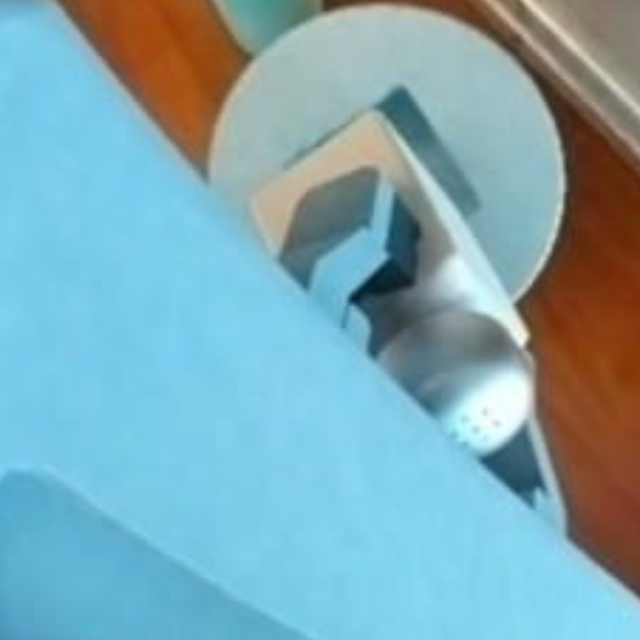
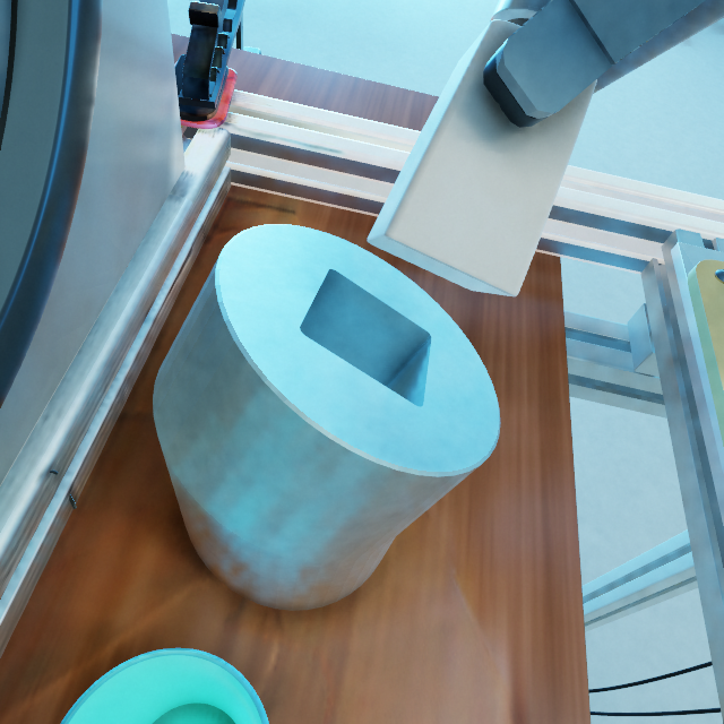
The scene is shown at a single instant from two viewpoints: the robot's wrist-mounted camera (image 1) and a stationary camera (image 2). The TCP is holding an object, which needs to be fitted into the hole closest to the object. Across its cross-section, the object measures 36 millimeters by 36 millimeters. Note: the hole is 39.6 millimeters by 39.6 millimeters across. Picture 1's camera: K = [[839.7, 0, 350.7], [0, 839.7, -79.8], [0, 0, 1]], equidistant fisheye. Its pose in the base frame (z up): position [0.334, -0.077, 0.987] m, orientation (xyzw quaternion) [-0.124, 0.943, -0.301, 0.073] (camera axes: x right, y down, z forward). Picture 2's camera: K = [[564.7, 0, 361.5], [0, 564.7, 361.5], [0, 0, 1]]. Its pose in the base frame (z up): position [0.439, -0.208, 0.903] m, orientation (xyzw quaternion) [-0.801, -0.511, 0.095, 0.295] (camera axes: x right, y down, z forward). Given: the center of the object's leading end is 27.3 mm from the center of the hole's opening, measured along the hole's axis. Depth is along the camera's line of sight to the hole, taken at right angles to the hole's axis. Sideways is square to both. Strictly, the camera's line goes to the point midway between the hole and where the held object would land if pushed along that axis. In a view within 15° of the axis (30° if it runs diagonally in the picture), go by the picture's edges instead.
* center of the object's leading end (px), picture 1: (354, 204)
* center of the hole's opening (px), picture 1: (379, 184)
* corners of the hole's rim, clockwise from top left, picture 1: (278, 159), (401, 81), (484, 207), (357, 283)
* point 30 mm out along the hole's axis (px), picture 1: (359, 203)
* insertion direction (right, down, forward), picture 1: [0.18, 0.16, 0.97]
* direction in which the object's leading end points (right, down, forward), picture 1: [-0.23, -0.16, 0.96]
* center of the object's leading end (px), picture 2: (434, 267)
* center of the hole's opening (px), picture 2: (373, 332)
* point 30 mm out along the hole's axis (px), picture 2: (435, 255)
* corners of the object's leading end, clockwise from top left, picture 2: (364, 242), (383, 235), (519, 298), (473, 291)
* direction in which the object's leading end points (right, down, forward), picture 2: [-0.40, 0.91, 0.11]
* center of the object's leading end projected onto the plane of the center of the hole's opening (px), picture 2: (378, 336)
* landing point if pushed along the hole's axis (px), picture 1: (373, 187)
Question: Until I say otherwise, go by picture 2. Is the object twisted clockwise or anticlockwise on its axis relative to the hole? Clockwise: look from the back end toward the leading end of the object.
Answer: anticlockwise
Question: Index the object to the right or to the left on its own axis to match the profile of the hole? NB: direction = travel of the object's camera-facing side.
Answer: left
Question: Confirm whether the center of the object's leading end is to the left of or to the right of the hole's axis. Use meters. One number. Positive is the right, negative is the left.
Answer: 0.002
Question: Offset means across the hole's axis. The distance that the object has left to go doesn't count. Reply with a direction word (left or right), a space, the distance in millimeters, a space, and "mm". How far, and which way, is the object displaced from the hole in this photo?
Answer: right 2 mm
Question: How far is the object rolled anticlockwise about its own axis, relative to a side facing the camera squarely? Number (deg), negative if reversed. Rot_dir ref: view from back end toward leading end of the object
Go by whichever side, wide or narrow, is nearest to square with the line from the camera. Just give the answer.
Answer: 13
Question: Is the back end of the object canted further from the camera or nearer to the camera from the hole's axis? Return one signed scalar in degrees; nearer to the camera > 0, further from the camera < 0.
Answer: -27
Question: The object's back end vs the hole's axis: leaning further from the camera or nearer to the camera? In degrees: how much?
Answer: 27° further
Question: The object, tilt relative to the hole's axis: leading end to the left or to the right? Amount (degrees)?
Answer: 15° right
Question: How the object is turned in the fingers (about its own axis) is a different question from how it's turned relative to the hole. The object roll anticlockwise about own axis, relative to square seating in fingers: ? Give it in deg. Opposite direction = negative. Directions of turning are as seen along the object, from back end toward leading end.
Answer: 1
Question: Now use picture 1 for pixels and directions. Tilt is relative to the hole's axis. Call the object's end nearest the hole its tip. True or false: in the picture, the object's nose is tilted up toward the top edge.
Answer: True
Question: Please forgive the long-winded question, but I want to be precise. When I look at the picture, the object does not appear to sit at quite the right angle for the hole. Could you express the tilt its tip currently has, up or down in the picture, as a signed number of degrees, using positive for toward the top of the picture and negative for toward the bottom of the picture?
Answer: +18°
